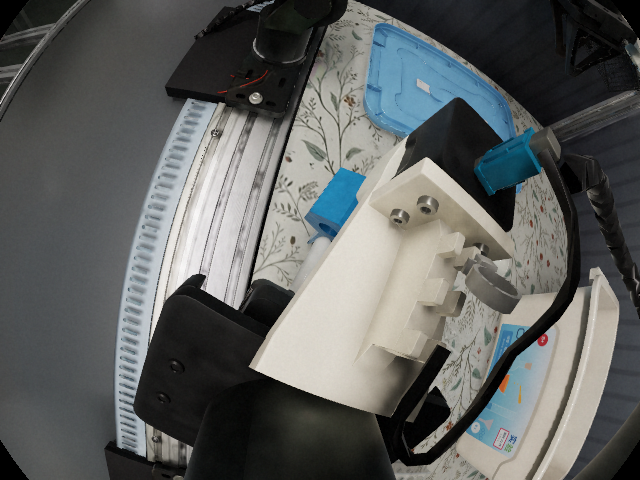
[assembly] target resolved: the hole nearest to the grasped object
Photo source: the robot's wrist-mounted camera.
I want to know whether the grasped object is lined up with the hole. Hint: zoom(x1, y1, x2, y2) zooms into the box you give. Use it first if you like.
zoom(270, 190, 370, 290)
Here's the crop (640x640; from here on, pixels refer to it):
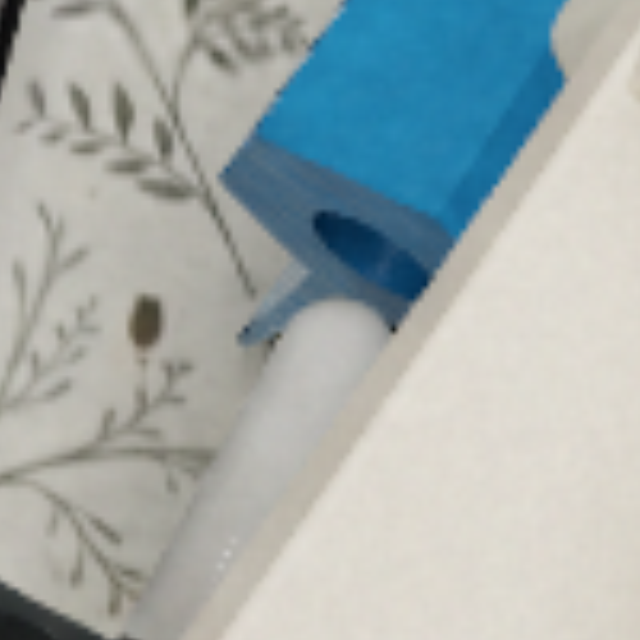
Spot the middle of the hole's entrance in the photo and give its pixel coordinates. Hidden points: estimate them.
[375, 258]
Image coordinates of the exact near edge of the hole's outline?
[387, 238]
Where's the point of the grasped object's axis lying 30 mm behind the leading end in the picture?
[245, 535]
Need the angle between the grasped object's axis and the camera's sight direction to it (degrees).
68°
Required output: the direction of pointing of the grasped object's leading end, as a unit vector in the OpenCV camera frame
[0.43, -0.82, 0.36]
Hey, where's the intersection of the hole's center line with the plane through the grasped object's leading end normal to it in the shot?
[351, 294]
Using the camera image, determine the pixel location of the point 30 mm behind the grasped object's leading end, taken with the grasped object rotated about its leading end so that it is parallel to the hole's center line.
[219, 526]
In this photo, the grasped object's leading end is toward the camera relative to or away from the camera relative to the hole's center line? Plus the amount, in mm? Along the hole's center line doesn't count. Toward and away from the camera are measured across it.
Unclear from this view: probably between 1 mm toward and 9 mm away. A closer look or another angle would help.
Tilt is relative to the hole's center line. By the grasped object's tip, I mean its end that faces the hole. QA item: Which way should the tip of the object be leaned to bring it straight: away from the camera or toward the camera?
The tip should be leaned 6° toward the camera.
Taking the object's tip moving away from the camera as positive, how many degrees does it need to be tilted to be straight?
-6°
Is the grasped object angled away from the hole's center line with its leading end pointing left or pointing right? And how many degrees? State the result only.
left, 5°
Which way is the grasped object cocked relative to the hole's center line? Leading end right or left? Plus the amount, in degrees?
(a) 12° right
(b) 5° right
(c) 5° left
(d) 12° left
c
